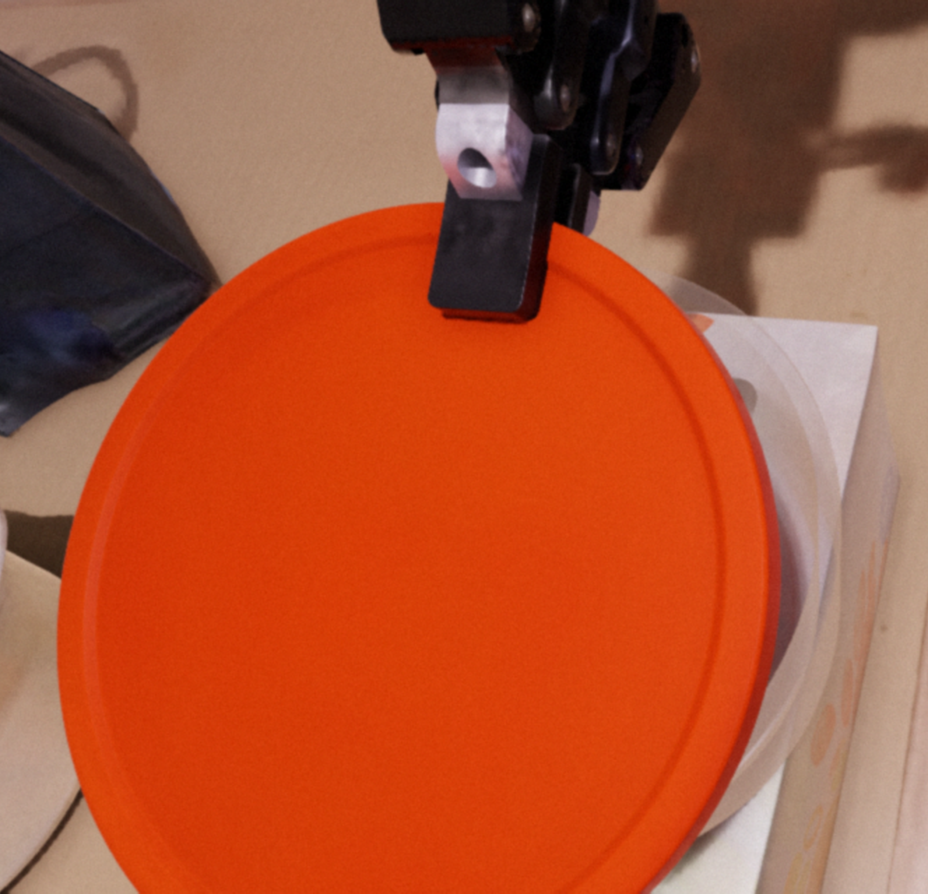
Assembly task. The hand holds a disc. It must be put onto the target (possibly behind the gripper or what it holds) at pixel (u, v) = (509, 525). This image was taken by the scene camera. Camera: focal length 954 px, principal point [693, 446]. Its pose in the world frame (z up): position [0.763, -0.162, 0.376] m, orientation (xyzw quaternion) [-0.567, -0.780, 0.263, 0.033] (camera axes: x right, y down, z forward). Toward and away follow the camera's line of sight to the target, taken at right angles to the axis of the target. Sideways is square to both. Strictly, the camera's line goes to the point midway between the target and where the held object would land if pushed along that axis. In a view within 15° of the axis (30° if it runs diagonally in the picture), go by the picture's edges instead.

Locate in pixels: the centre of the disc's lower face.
[401, 575]
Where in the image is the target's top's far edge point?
[317, 385]
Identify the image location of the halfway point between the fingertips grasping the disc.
[500, 324]
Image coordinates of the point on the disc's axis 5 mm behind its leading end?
[387, 573]
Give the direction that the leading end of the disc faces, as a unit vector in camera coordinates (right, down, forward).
[0.26, 0.21, 0.94]
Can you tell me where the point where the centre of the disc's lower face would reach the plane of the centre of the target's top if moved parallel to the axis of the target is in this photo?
[447, 604]
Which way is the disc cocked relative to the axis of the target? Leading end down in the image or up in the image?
up
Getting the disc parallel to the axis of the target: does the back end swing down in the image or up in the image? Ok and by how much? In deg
12° up
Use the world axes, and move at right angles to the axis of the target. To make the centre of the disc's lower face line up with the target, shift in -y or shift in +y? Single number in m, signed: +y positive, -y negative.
0.0059
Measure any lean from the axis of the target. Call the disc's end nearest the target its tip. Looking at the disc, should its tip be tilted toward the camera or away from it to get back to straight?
toward
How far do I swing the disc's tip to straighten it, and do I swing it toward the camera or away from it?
8°, toward the camera
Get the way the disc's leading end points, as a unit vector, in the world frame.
[-0.24, -0.07, -0.97]
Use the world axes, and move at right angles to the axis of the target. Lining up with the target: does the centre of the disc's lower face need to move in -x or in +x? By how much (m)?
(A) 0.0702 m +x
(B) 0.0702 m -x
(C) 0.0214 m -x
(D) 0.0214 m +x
C
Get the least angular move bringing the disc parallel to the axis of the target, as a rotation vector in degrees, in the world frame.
[4, -14, 0]
